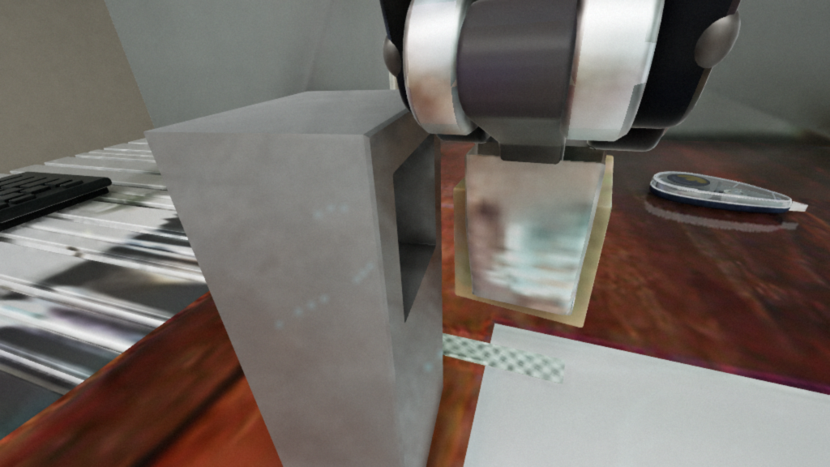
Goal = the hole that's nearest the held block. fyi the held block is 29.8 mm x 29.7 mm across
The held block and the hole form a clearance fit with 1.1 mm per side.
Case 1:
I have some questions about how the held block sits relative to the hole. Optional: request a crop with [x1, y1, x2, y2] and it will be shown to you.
[280, 30, 680, 430]
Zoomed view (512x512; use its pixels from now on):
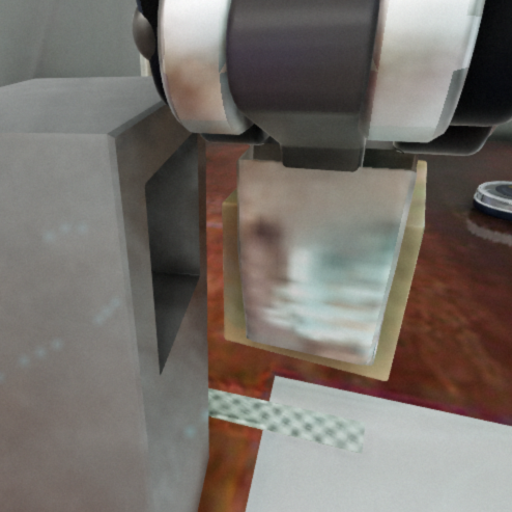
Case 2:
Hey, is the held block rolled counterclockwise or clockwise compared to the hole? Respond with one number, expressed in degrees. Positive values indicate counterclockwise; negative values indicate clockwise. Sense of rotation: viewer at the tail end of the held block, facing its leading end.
+2
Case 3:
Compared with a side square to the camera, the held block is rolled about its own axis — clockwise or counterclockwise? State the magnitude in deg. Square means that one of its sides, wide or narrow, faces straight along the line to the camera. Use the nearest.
30° counterclockwise
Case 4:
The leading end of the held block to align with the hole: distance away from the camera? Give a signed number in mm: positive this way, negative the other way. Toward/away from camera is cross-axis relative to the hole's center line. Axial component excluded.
-18.6
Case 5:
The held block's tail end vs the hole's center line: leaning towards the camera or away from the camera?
towards
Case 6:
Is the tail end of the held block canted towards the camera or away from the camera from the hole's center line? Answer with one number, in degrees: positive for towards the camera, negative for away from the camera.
+11
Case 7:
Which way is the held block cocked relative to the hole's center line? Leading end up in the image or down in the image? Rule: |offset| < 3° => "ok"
up
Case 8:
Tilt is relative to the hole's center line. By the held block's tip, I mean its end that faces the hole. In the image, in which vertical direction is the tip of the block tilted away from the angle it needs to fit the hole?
Up
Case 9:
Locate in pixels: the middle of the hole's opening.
[180, 242]
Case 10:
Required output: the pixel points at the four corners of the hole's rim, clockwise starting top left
[197, 127], [200, 275], [160, 377], [144, 184]
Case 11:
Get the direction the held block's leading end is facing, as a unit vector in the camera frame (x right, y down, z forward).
[-0.89, -0.17, 0.42]
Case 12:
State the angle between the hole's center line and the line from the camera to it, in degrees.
77
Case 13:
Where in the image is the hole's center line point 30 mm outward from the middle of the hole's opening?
[366, 256]
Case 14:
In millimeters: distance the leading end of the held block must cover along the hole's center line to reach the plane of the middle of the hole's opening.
10.1 mm
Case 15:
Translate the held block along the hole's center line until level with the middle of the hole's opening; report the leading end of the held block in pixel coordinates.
[200, 237]
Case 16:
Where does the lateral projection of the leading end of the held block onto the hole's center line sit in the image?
[238, 247]
